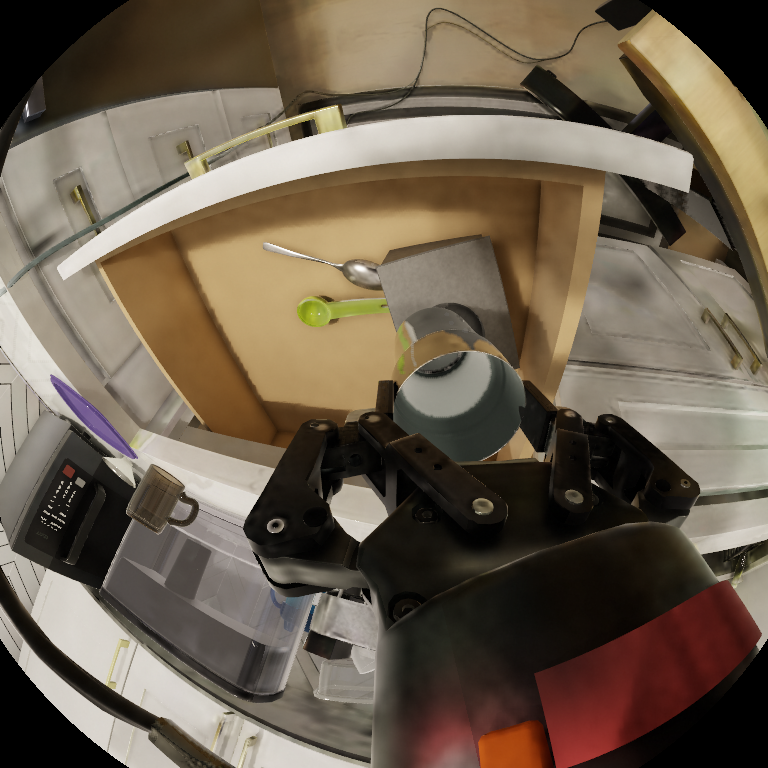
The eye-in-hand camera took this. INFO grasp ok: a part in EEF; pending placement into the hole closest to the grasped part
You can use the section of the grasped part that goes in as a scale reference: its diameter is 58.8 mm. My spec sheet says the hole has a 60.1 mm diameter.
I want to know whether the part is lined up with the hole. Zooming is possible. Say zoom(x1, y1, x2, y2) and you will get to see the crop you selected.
zoom(310, 260, 530, 480)
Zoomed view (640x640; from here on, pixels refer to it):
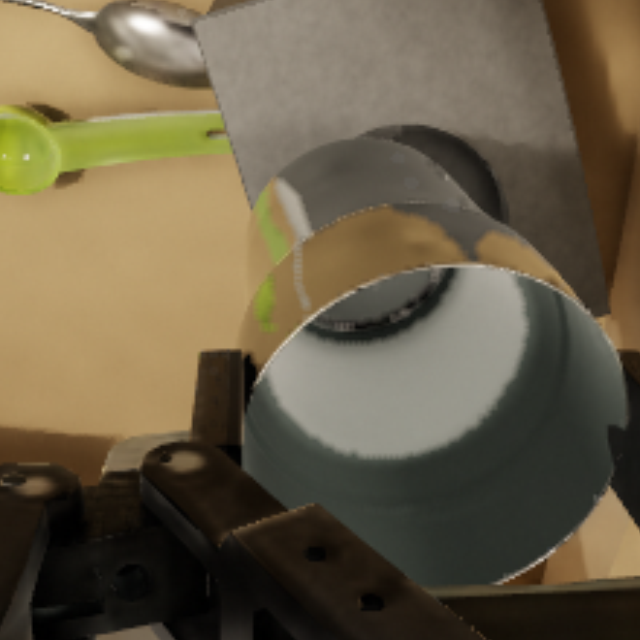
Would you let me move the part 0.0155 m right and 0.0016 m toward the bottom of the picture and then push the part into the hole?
Not yet. Swing the part's tail end 6° left and 8° toward the top of the picture, pivoting on its leading end. Then make that move, and slide it straight in.
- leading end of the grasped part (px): [356, 240]
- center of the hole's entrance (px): [406, 229]
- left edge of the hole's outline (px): [300, 225]
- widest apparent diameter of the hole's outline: 209 px
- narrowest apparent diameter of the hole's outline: 204 px
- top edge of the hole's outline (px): [411, 124]
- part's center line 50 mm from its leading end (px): [390, 325]
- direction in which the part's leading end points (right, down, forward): [-0.01, -0.47, 0.88]
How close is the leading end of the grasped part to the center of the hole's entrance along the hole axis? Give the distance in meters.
Unclear from nearly end-on: roughly 0.0140 to 0.0410 m. A side view would settle it.
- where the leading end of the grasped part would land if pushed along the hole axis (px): [352, 221]
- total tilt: 10°
